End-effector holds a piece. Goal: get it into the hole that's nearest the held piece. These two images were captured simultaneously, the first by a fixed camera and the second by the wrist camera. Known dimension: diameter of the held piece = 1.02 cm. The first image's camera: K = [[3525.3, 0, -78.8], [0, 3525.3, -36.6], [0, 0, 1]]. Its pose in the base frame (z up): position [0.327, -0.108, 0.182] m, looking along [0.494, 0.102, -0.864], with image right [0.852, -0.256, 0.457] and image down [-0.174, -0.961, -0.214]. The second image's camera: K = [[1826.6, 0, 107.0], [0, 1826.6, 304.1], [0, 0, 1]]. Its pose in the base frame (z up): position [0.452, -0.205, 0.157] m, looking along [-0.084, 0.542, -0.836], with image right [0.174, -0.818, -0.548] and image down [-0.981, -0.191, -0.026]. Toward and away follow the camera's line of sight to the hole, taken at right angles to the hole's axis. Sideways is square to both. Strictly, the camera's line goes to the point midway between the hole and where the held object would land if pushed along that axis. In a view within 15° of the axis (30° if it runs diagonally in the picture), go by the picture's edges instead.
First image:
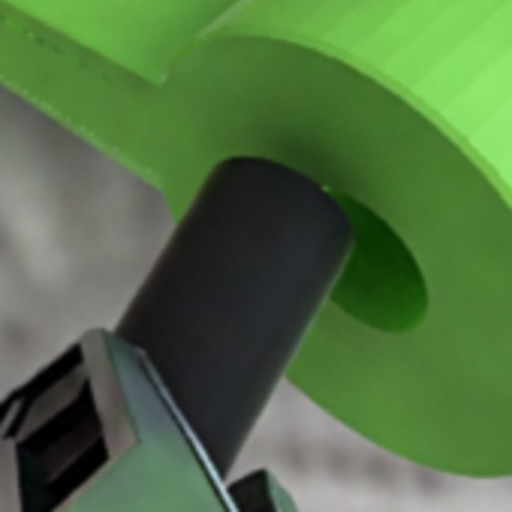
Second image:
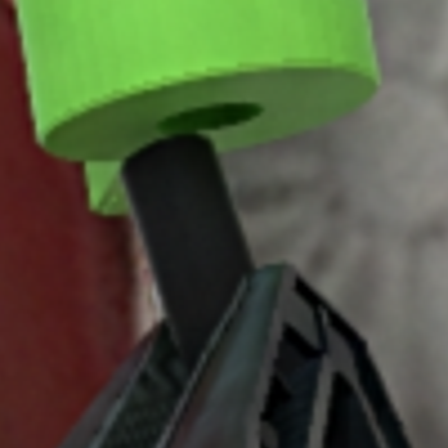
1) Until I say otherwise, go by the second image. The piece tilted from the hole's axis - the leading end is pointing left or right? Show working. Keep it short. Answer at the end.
Leading end at (166,159)
10 mm back along its center line: (195,245)
If it were straight, that would be at (182,255)
The difference has a component of 14.4 px right
At about 9.98 px/mm, that's 14.4 / 9.98 = 1.4 mm
Its tail end leans asin(1.4 / 10) = 8° that way, so its leading end points left
Answer: Left
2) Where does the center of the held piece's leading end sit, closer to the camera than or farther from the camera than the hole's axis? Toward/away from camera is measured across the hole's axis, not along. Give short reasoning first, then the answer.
The second image: leading end at (166,159), hole at (209,118)
The first image: leading end at (279,213), hole at (357,260)
Let g be the gap along the axis, d the offset away from the second image's camera, and s the offset to the right in the second image
s ≈ -4.9 mm
In the second image it looks 3.3 mm out along the axis: 0.97 g + 0.22 d = 3.3
In the first image it looks -5.4 mm across the axis (down is positive): -0.71 d + 0.71 s = -5.4
Solving: g = 2.8 mm, d = 2.7 mm
Answer: Farther
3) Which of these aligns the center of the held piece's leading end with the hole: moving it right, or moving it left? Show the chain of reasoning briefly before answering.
Leading end at (166,159), hole at (209,118)
Gap along the axis ≈ 2.8 mm
Pushed straight in, it lands at (162,132)
Its miss has a component of 48.8 px left
Scale that way ≈ 9.91 px/mm
Offset = 48.8 / 9.91 = 4.9 mm
Answer: Right
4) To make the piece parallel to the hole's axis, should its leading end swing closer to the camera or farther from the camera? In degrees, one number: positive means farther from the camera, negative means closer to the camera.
-13
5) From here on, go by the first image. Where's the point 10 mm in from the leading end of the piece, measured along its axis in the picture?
(210,331)
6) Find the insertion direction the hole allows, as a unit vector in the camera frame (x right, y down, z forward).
[0.69, -0.53, 0.49]
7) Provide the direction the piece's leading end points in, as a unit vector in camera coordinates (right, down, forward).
[0.47, -0.68, 0.56]
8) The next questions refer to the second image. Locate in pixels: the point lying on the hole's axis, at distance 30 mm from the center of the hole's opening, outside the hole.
(259,413)
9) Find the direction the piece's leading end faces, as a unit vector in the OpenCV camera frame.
[-0.28, -0.89, 0.35]
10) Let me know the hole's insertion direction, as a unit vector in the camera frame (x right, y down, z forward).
[-0.16, -0.98, 0.13]
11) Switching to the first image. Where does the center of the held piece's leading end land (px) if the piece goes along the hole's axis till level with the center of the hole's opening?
(307,188)
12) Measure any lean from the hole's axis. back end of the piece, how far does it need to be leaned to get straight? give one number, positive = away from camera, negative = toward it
+3°
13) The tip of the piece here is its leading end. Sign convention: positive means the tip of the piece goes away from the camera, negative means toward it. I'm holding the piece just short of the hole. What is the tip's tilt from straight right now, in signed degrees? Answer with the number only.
3
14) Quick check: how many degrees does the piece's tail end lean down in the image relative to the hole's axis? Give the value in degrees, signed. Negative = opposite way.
15
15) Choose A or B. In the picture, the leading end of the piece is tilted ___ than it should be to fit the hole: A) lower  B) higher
B
